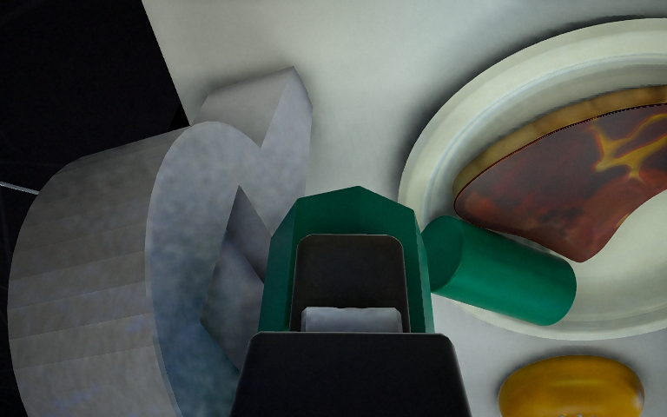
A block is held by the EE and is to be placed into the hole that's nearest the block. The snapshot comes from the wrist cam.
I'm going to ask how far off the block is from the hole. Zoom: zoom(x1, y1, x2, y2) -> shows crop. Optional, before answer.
zoom(130, 17, 530, 417)
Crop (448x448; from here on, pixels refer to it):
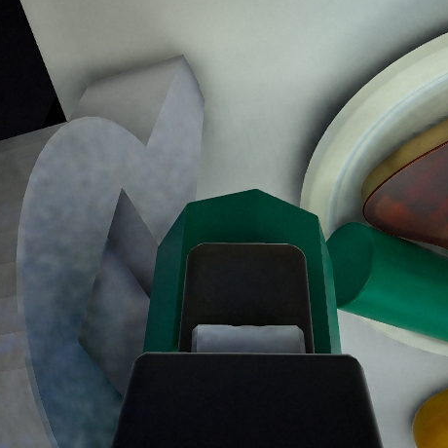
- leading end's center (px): (160, 335)
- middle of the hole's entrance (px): (144, 316)
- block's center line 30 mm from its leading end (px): (295, 312)
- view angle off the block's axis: 71°
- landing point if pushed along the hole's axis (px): (147, 337)

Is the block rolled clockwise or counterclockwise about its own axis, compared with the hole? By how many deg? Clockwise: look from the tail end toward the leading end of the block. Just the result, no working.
clockwise, 1°

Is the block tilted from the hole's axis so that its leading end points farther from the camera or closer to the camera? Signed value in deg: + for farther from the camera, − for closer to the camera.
-6
